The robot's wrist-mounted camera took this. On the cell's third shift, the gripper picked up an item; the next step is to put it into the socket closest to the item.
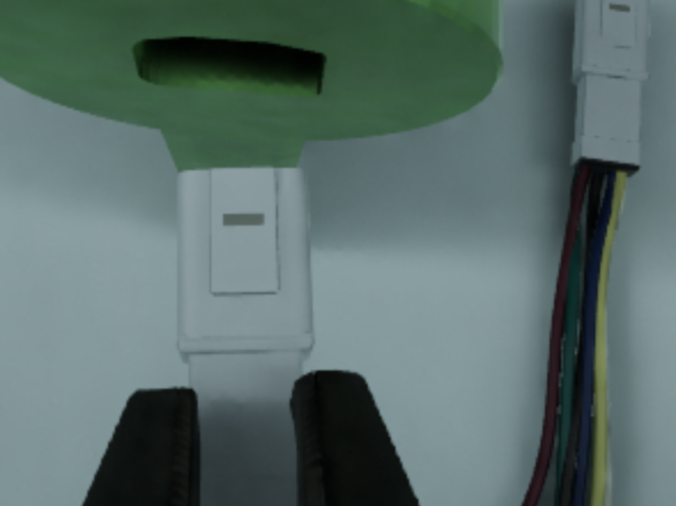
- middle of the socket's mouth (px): (229, 66)
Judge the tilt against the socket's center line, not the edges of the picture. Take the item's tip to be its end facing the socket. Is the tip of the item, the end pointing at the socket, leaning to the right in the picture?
No
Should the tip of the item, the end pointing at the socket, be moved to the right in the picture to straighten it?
Yes
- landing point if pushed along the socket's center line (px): (251, 78)
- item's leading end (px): (243, 176)
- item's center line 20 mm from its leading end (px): (236, 434)
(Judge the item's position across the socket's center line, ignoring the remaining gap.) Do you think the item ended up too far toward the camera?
No
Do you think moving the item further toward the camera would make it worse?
No
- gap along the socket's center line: 8.5 mm
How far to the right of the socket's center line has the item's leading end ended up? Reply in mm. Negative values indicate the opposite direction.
2.0
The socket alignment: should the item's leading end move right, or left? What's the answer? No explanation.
left
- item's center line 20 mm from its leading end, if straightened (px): (221, 433)
